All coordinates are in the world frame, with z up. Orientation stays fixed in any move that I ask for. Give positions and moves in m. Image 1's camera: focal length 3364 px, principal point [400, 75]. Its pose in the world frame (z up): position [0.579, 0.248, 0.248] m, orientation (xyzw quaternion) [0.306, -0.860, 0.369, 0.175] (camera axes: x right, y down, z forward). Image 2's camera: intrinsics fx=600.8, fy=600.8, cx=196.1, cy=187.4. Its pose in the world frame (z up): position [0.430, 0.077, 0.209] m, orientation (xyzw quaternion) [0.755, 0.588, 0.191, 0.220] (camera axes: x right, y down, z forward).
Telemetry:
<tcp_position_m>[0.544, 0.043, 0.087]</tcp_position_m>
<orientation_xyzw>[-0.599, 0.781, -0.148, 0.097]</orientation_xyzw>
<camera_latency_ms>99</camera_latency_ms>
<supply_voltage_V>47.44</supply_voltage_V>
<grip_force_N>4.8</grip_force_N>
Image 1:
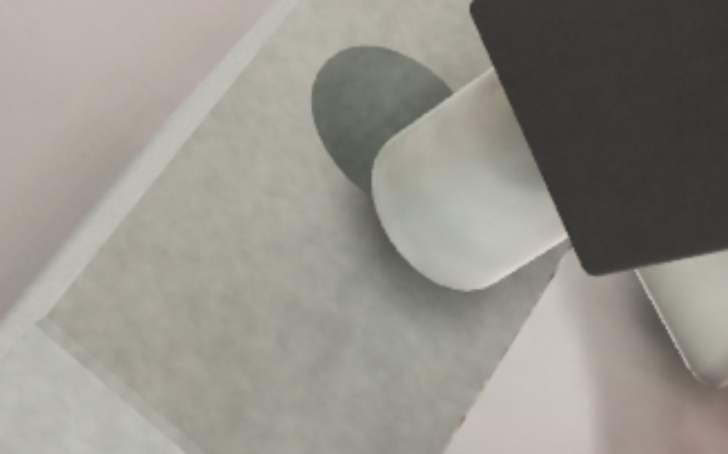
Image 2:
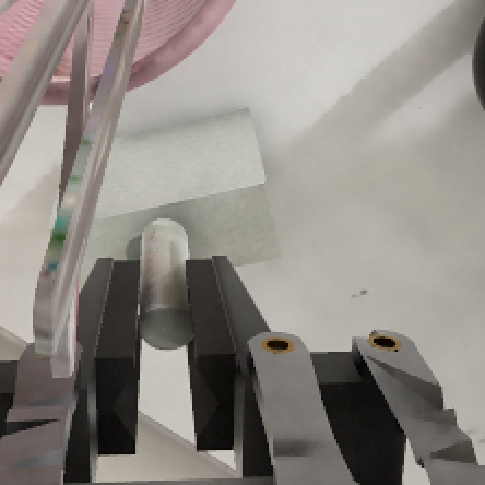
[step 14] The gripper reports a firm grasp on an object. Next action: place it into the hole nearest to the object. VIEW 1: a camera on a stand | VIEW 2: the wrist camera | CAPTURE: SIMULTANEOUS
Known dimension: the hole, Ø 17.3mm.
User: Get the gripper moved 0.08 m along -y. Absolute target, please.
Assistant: [0.544, -0.037, 0.087]
